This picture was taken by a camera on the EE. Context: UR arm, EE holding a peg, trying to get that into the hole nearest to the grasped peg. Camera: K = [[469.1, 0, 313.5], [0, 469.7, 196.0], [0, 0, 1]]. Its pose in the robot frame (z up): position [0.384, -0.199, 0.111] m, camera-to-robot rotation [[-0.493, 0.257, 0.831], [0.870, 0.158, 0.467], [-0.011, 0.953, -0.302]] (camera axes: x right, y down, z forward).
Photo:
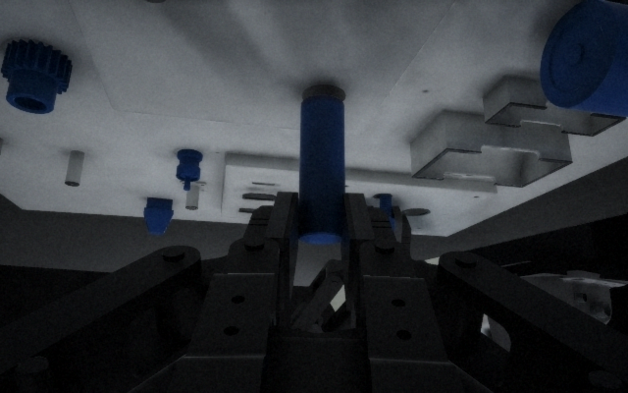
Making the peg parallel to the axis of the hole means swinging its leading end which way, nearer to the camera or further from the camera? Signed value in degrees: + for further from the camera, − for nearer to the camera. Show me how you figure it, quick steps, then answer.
Leading end at (322, 104)
50 mm back along its center line: (320, 238)
If it were straight, that would be at (321, 238)
The difference has a component of 0.1 px nearer to the camera
At about 0.65 px/mm, that's 0.1 / 0.65 = 0.2 mm
Its rear end leans asin(0.2 / 50) = 0° that way
Answer: 0
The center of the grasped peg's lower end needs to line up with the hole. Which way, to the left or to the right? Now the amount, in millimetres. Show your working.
Leading end at (322, 104), hole at (323, 96)
Gap along the axis ≈ 6.8 mm
Pushed straight in, it lands at (322, 88)
Its miss has a component of 1.2 px to the left
Scale that way ≈ 2.65 px/mm
Offset = 1.2 / 2.65 = 0.5 mm
Answer: right, 0.5 mm
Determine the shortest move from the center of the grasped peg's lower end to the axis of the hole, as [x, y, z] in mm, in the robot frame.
[4.8, 3.4, 0.0]
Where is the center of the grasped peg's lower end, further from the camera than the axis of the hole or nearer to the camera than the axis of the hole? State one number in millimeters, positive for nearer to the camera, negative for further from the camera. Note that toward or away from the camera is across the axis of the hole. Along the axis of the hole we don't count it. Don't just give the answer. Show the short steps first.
Leading end at (322, 104), hole at (323, 96)
Gap along the axis ≈ 6.8 mm
Pushed straight in, it lands at (322, 88)
Its miss has a component of 8.0 px nearer to the camera
Scale that way ≈ 1.36 px/mm
Offset = 8.0 / 1.36 = 5.9 mm
Answer: +5.9
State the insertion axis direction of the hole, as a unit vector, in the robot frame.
[0.00, 0.00, -1.00]
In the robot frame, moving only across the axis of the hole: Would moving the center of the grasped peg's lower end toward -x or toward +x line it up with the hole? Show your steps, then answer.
Move to the right ≈ 0.5 mm, along [-0.51, 0.86, 0.00]
Move further from the camera ≈ 5.8 mm, along [0.86, 0.51, 0.00]
x: 0.5 × -0.51 + 5.8 × 0.86 = 4.7 mm
Answer: +x
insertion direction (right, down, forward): [0.01, -0.95, 0.30]
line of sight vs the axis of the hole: 60°
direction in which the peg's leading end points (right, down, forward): [0.02, -0.95, 0.30]
